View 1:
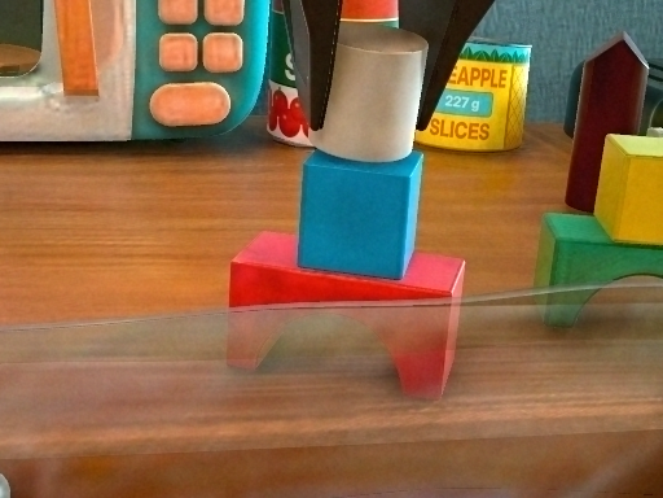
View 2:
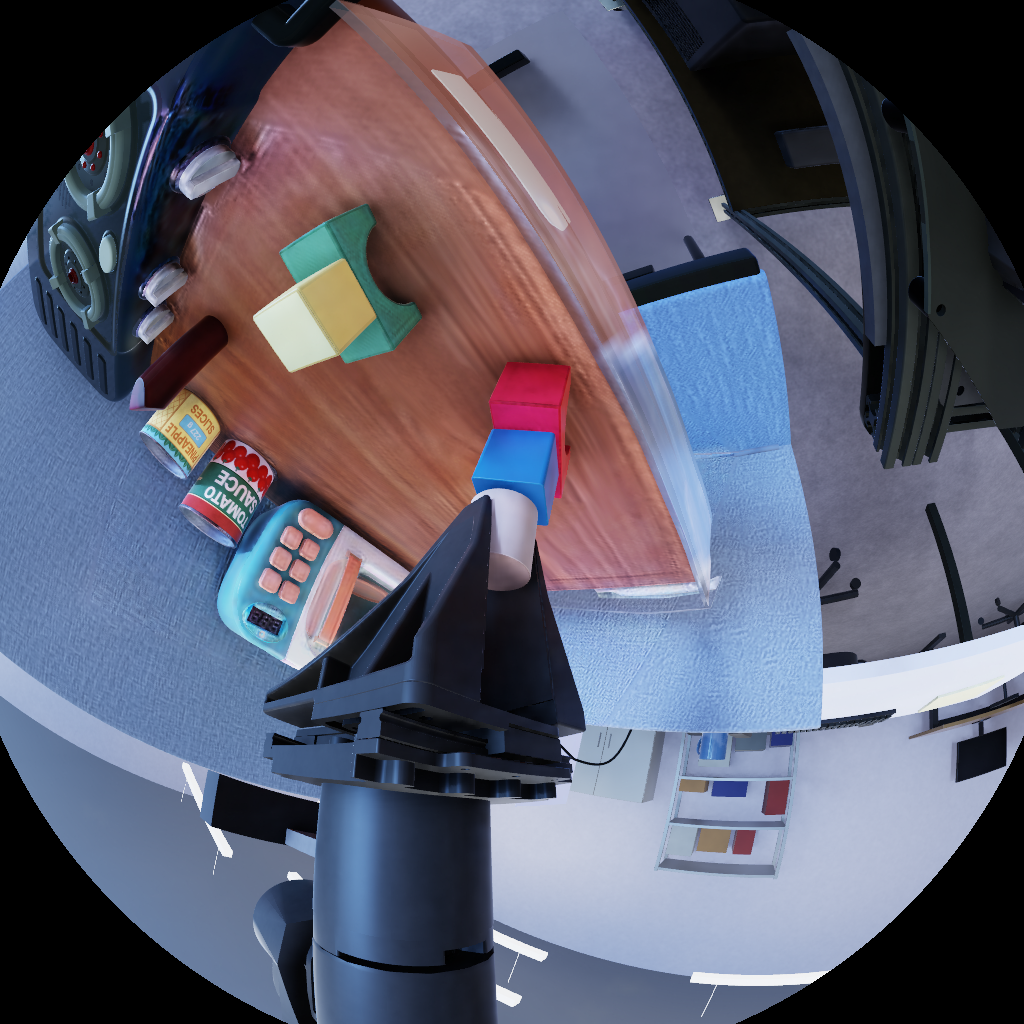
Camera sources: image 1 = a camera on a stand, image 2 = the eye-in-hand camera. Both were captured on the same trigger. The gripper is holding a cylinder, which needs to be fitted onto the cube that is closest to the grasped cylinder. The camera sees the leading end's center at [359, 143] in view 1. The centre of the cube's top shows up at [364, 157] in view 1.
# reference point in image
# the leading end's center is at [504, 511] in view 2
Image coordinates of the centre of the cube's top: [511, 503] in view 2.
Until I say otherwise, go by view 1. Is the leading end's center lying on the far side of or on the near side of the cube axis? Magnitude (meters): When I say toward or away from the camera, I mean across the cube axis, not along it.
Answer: 0.0030 m to the far side
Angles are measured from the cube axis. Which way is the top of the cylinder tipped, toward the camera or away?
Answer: toward
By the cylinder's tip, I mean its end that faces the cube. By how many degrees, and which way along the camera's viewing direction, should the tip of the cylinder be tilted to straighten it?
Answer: 7° toward the camera
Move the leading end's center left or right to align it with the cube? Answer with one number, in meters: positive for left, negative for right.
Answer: -0.0017
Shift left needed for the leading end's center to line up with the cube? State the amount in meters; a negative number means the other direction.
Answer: -0.0017
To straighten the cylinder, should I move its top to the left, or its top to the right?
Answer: Top to the left
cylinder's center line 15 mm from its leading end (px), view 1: [367, 90]
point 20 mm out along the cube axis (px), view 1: [371, 84]
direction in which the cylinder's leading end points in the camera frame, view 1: [-0.12, 0.90, 0.43]
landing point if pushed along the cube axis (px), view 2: [505, 505]
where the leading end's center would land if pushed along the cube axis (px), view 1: [358, 154]
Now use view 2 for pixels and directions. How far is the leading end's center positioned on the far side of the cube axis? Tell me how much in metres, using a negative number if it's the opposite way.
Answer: 0.0029
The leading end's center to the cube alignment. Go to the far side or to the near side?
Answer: near side
